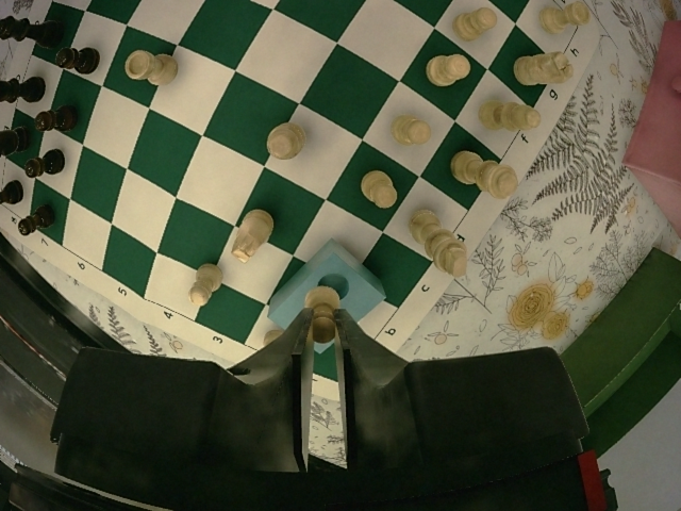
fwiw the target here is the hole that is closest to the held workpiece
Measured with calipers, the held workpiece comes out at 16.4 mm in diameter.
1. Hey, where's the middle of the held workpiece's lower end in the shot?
(322,300)
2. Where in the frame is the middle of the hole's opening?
(333,287)
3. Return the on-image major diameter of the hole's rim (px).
33 px
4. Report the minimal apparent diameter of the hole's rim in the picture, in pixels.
28 px
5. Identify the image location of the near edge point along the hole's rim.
(332,273)
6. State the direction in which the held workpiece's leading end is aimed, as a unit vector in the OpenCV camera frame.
[-0.06, -0.40, 0.92]
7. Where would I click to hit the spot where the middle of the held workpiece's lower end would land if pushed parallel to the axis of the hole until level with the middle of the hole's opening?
(321,283)
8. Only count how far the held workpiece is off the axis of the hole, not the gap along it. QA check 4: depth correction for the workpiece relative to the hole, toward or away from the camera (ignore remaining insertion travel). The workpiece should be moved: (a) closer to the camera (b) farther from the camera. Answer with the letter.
b
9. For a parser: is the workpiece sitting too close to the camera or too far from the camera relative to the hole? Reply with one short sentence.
It is too close to the camera.
